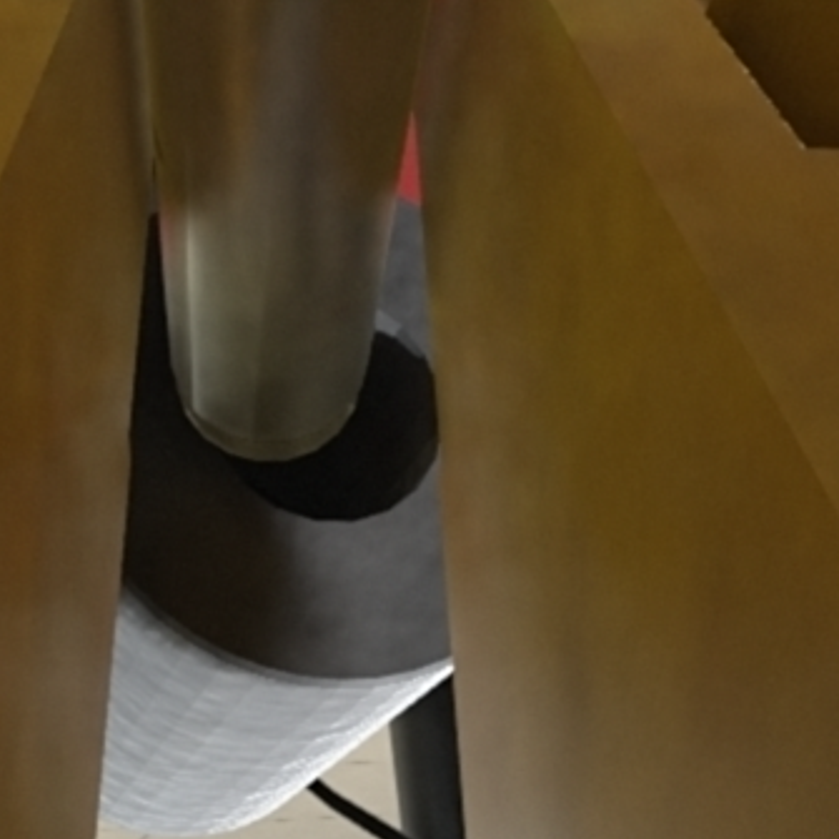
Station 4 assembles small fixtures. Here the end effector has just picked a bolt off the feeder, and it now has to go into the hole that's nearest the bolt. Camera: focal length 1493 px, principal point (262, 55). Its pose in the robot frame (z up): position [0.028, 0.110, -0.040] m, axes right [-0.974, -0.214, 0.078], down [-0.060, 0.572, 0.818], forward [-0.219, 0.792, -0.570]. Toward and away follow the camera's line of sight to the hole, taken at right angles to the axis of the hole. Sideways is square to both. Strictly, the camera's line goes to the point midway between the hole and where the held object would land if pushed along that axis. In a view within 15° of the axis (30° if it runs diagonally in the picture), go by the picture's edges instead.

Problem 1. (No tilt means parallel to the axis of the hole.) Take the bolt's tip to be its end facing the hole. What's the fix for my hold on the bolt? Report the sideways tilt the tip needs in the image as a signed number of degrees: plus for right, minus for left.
-10°
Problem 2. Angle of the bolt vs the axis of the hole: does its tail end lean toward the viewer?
yes
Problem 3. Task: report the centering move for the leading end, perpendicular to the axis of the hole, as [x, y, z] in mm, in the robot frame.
[-4.4, 0.0, 0.1]
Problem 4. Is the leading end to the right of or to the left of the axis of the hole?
left
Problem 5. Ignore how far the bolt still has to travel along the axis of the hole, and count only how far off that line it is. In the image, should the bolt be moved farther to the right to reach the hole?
Yes
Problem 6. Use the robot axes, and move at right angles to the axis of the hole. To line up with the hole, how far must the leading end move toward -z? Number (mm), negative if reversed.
-0.1
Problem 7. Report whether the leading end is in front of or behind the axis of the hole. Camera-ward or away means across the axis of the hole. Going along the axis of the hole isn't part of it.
in front
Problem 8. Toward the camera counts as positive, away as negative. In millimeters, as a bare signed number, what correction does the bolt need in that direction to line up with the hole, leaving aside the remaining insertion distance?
-2.3
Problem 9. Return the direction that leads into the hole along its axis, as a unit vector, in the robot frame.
[0.00, 1.00, 0.00]
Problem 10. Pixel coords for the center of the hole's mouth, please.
(325, 400)
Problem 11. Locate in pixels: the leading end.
(268, 375)
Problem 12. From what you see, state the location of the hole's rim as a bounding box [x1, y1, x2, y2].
[205, 288, 442, 522]
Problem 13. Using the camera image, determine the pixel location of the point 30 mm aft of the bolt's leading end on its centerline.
(281, 89)
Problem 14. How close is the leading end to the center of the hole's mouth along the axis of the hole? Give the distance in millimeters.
3.4 mm
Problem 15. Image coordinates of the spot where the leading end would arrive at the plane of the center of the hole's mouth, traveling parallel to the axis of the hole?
(256, 398)
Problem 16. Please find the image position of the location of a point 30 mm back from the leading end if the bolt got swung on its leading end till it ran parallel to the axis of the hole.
(418, 96)
